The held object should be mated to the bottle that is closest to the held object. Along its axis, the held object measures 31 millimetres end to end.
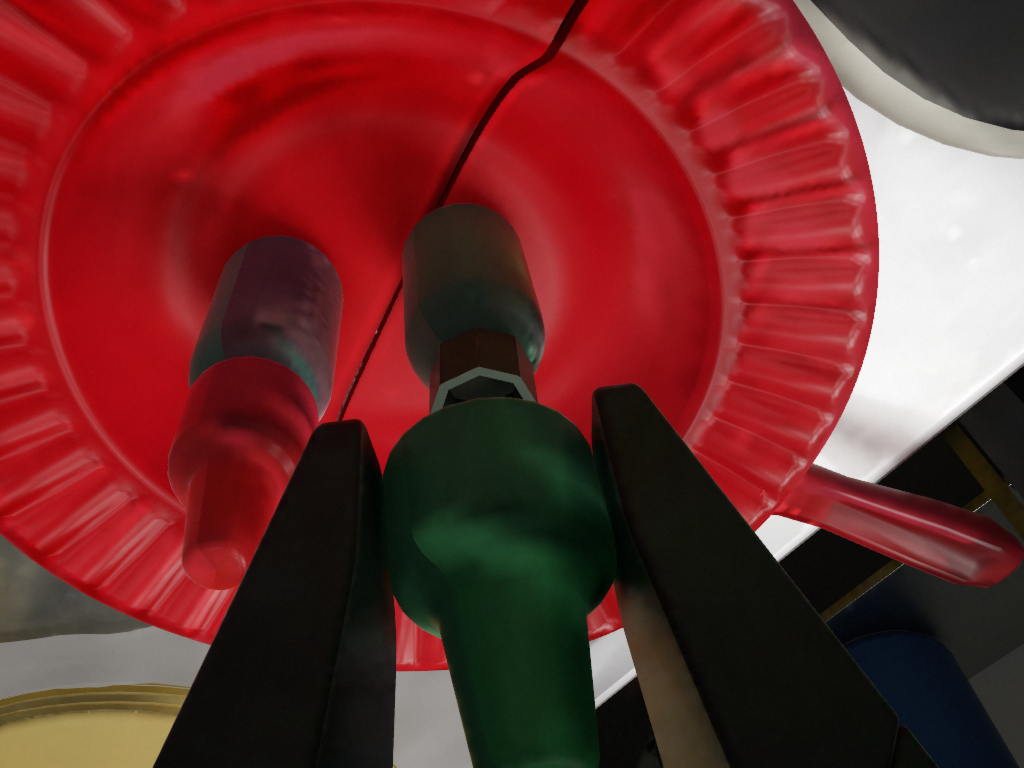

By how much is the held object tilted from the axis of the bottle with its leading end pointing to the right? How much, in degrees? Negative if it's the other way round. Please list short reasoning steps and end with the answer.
Leading end at (488, 468)
20 mm back along its center line: (506, 651)
If it were straight, that would be at (500, 634)
The difference has a component of 5.0 px to the right
At about 12.7 px/mm, that's 5.0 / 12.7 = 0.4 mm
Its back end leans asin(0.4 / 20) = 1° that way, so its leading end points to the left
Final answer: -1
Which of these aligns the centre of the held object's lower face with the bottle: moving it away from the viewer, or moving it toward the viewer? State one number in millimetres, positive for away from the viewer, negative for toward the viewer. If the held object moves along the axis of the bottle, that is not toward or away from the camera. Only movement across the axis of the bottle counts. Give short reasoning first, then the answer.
Leading end at (488, 468), bottle at (483, 412)
Gap along the axis ≈ 37.7 mm
Pushed straight on, it lands at (474, 285)
Its miss has a component of 127.1 px toward the viewer
Scale that way ≈ 6.09 px/mm
Offset = 127.1 / 6.09 = 20.9 mm
Final answer: 20.9
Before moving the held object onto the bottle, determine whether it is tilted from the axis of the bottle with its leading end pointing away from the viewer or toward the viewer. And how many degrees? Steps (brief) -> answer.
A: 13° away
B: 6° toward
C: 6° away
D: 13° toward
If it were straight, the held object would be seen about 40° from end-on
It's seen about 46° from end-on
Its back end leans 46 - 40 = 6° away from the viewer, so its leading end points toward the viewer
Final answer: B
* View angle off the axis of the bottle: 36°
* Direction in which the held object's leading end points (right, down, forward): [-0.09, -0.65, 0.75]
